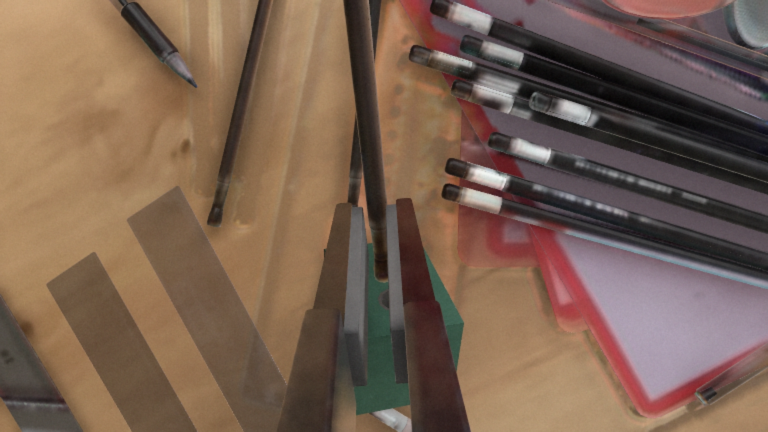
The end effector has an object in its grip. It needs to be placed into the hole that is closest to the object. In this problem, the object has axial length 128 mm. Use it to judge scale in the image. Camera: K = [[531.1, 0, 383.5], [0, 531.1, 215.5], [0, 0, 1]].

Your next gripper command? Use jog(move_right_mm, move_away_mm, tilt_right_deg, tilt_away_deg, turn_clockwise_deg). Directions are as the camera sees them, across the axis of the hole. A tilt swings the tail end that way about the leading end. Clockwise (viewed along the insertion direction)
jog(3.8, 6.3, 6, 2, 0)
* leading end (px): x=384, y=276
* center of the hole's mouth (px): x=395, y=299
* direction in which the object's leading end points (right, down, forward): [0.08, 0.83, 0.55]
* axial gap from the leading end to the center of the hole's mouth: 14.7 mm
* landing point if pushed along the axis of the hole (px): x=382, y=312
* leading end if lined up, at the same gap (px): x=397, y=263
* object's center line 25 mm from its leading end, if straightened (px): x=387, y=205
